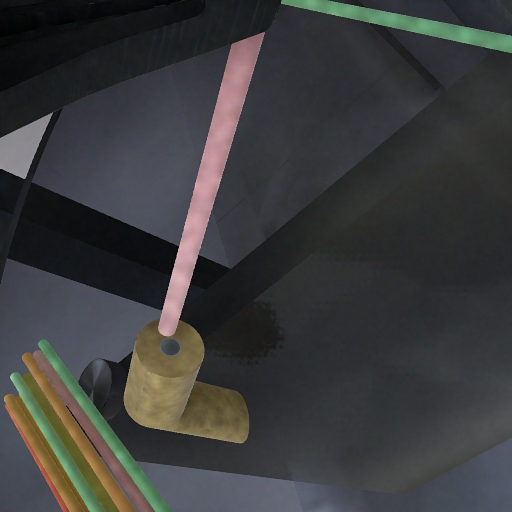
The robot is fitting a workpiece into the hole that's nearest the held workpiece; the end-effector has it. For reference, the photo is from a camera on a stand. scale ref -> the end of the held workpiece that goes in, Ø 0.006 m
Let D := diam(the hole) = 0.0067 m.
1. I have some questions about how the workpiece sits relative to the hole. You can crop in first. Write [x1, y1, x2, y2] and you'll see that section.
[110, 290, 220, 400]
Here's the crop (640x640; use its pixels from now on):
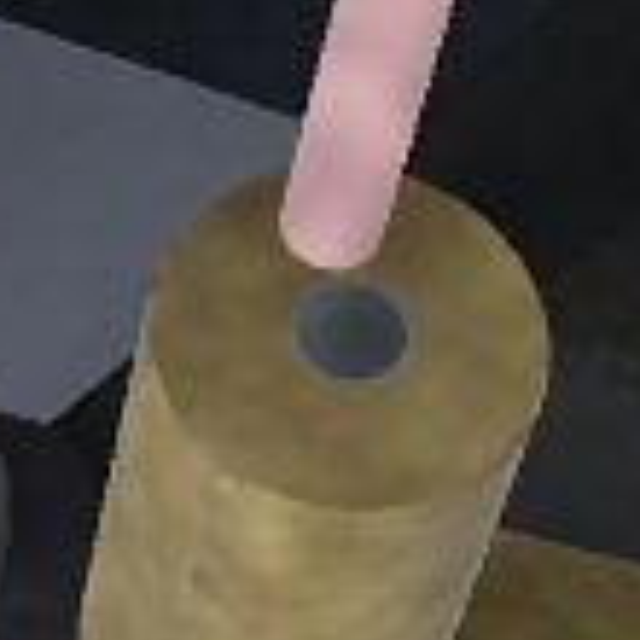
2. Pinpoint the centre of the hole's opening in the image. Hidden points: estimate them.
[351, 331]
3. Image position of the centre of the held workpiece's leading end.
[331, 225]
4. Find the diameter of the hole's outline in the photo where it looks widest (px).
112 px
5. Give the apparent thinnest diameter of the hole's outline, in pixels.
95 px
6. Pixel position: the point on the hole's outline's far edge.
[363, 285]
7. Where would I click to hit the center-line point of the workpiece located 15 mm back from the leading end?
[372, 77]
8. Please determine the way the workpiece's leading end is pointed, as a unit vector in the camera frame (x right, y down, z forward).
[-0.25, 0.62, 0.75]
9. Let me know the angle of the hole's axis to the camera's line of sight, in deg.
32°
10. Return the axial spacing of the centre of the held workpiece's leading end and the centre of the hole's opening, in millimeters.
10.6 mm
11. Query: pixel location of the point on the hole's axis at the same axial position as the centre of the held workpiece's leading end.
[378, 236]
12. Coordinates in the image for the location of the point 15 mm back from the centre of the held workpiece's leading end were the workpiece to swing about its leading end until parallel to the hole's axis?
[372, 77]
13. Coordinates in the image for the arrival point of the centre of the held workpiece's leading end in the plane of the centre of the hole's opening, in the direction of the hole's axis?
[305, 320]
